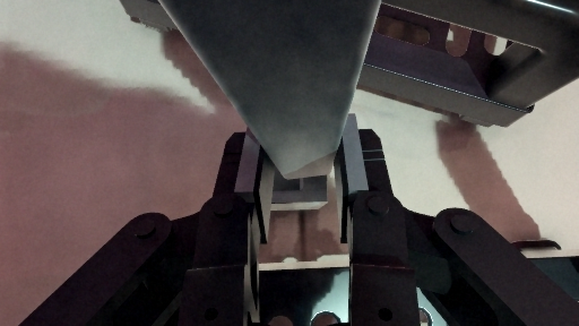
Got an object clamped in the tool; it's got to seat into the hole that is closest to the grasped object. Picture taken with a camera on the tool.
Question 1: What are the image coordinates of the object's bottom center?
(304, 153)

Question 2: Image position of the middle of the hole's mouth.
(278, 166)

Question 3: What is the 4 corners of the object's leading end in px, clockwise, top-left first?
(278, 132), (326, 126), (332, 174), (283, 180)

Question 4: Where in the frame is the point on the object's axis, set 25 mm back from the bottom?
(303, 141)

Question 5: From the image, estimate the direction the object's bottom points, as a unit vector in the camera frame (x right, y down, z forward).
[0.06, 0.14, 0.99]

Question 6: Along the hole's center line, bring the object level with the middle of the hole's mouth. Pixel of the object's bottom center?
(303, 156)

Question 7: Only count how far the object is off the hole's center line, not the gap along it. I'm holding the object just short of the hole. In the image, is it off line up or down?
up

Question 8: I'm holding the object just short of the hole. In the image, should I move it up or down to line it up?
down

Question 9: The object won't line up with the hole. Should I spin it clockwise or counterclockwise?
Spin it 5° clockwise.

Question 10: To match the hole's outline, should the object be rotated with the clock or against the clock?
with

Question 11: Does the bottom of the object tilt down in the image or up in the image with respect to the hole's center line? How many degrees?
2° up

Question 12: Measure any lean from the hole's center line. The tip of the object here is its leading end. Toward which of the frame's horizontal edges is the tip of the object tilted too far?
Toward the top edge

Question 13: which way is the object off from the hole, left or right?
right

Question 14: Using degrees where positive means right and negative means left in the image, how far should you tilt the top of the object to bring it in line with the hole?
5°

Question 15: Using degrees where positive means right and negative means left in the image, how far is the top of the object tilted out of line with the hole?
-5°
